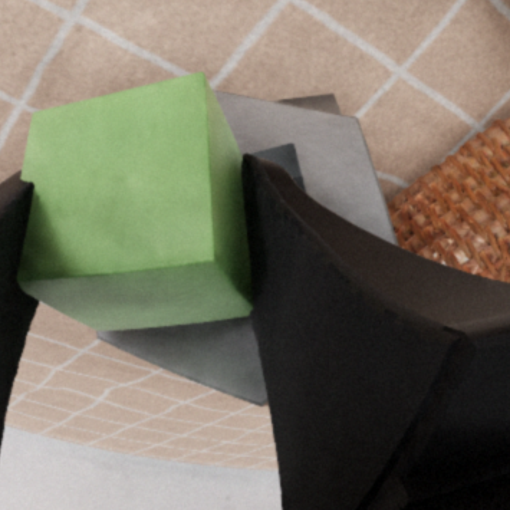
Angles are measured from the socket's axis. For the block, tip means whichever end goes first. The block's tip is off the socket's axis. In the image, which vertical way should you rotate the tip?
Up
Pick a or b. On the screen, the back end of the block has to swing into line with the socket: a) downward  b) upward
a
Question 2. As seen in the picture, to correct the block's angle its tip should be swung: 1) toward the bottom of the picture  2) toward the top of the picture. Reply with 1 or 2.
2
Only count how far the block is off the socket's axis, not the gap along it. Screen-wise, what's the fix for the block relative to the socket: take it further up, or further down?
Take it further up on the screen.
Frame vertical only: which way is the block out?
Toward the bottom
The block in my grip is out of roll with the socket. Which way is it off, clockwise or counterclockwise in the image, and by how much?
Clockwise, by 3.4°.
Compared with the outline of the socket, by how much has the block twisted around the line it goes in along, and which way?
Clockwise, 3.4°.
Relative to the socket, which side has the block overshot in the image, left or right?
Left
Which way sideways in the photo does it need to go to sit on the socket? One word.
right
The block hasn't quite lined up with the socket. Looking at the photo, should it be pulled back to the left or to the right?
It should be pulled back to the right.
